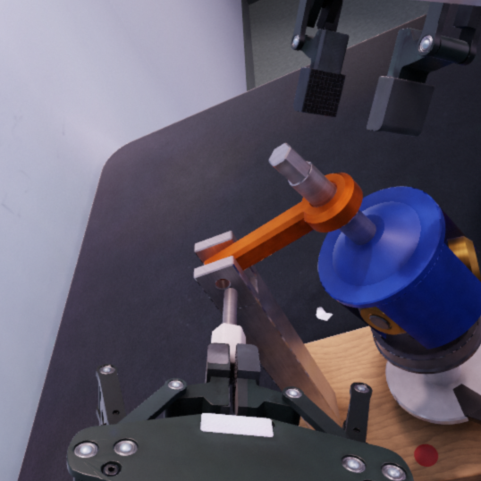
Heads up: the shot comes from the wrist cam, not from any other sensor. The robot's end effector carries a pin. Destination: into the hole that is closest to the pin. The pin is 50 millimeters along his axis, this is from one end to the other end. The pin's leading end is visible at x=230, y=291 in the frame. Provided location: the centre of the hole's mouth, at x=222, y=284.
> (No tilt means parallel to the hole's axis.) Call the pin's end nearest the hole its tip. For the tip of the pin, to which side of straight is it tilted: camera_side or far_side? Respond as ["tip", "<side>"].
["tip", "far_side"]

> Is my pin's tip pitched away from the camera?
Yes.

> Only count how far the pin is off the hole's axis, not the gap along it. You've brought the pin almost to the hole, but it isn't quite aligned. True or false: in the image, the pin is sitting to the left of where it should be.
False

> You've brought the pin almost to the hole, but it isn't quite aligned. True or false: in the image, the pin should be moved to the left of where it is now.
True

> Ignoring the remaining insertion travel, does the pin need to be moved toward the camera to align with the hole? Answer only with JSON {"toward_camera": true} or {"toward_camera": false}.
{"toward_camera": true}

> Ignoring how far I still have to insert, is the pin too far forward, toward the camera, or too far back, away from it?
It's too far back.

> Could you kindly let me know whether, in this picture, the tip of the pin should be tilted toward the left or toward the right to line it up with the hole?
The tip should be tilted toward the left.

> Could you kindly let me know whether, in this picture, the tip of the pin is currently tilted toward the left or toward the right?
The tip is tilted toward the right.
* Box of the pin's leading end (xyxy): [224, 286, 237, 296]
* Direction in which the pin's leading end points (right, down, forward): [0.07, -0.56, 0.82]
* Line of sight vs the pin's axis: 39°
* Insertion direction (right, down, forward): [0.01, -0.71, 0.71]
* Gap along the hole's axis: 3.2 mm
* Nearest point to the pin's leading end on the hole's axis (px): x=222, y=289
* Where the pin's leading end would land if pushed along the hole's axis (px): x=230, y=286
